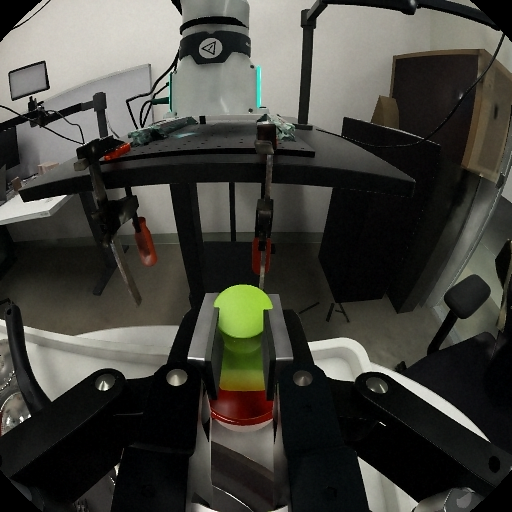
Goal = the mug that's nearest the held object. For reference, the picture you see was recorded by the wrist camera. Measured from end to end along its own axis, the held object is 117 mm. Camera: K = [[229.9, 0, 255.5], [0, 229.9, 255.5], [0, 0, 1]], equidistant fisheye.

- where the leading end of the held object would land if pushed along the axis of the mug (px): (244, 376)
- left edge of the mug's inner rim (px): (194, 372)
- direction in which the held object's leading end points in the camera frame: [-0.04, 0.65, 0.76]
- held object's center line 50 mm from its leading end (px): (243, 358)
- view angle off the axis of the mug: 23 degrees
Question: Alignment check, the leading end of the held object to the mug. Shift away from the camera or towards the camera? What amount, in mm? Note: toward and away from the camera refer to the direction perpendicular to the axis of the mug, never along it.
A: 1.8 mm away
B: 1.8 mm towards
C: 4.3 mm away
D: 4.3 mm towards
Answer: C
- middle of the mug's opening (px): (243, 372)
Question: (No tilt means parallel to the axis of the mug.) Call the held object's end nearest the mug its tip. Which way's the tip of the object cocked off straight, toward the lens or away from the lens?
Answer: Away
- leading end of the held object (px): (244, 374)
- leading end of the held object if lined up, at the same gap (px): (243, 369)
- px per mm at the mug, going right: 1.2
